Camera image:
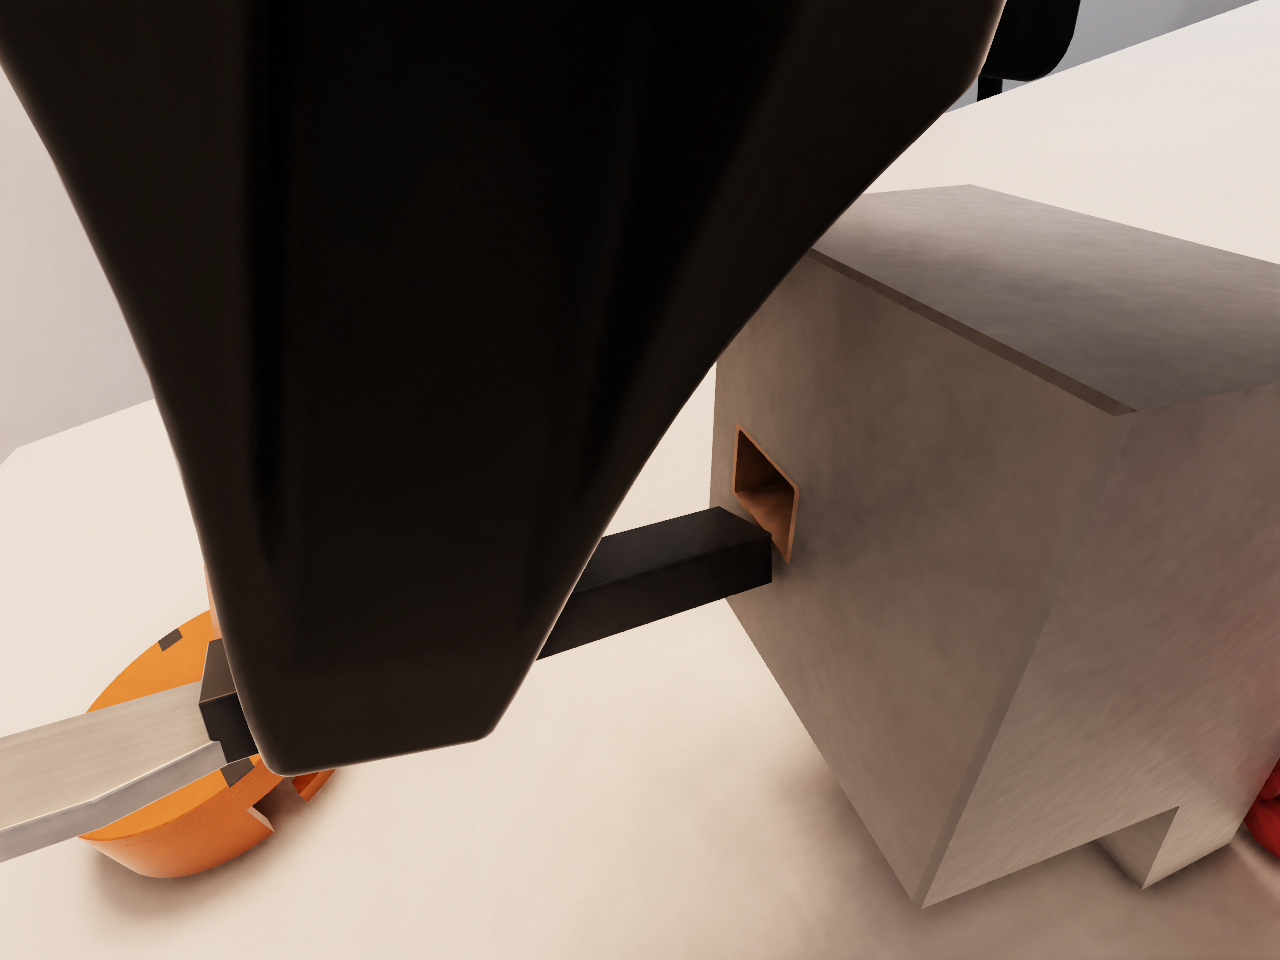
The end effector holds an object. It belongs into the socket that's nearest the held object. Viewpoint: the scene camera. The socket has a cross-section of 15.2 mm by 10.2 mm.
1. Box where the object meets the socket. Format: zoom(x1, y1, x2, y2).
zoom(560, 280, 930, 650)
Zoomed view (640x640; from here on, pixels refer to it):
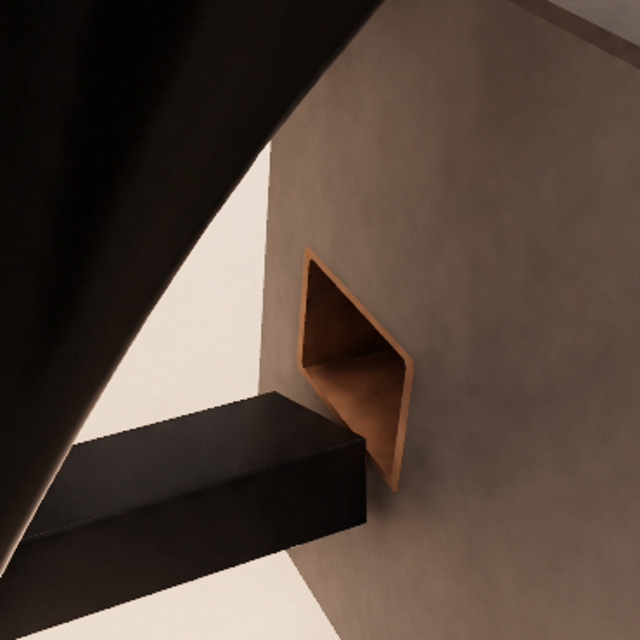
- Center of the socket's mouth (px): [348, 364]
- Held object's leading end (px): [320, 453]
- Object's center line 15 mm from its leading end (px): [148, 504]
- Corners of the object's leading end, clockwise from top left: [275, 388], [368, 437], [369, 524], [278, 468]
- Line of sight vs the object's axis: 58°
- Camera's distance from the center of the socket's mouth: 8.9 cm
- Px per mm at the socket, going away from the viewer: 5.7
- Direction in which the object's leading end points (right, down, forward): [0.89, -0.21, 0.42]
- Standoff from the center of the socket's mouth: 1.7 mm
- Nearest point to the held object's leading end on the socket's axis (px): [328, 368]
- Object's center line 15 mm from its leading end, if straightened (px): [135, 495]
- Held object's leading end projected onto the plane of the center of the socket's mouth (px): [339, 449]
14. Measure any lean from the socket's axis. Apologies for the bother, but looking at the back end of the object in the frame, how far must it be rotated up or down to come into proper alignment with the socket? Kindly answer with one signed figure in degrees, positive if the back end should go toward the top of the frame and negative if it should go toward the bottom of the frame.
+3°
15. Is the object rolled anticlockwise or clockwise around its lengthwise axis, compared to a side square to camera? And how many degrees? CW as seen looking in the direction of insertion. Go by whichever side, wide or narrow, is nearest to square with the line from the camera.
Clockwise, 29°
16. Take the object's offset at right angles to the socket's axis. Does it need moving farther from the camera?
No.
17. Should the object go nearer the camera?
Yes
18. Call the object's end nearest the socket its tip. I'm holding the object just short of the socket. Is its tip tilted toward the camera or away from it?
Away from the camera.
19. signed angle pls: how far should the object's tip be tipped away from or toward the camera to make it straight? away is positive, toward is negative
-10°
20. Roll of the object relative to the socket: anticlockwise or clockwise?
Anticlockwise
